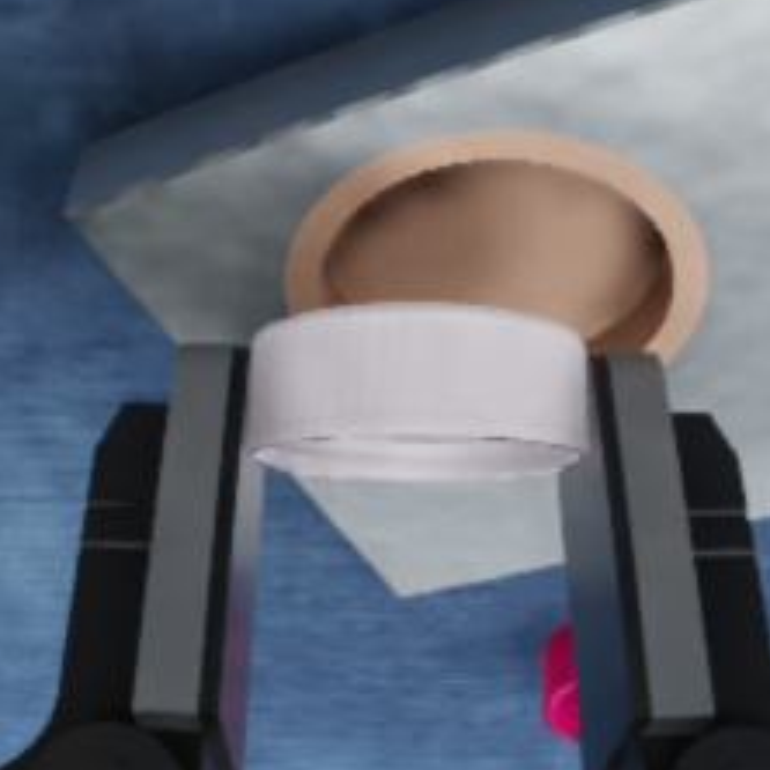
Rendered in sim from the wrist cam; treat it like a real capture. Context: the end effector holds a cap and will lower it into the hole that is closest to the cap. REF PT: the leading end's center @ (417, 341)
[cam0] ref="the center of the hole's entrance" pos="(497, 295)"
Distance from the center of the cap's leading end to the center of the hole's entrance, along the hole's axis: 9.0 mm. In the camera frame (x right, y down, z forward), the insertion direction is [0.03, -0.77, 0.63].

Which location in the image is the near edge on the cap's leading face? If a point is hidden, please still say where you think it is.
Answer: (410, 298)

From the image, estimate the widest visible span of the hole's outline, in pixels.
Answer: 355 px

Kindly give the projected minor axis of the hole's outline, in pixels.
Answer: 245 px

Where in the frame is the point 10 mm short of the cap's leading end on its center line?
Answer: (417, 445)

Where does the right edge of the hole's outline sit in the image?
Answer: (673, 295)

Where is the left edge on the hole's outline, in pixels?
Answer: (319, 297)

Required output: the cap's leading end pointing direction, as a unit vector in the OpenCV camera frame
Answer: [0.01, -0.98, 0.19]

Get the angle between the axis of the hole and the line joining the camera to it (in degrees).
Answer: 46 degrees

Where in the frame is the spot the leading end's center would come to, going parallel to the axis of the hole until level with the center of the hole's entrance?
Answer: (419, 273)

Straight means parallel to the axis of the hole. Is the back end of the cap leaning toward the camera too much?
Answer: No

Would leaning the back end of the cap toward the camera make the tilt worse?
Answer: No

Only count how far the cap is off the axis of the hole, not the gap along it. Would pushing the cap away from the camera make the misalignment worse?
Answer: No

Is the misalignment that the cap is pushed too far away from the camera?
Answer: No

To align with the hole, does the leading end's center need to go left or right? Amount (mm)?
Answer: Right, 7.9 mm

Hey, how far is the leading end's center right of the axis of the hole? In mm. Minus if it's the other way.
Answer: -7.9
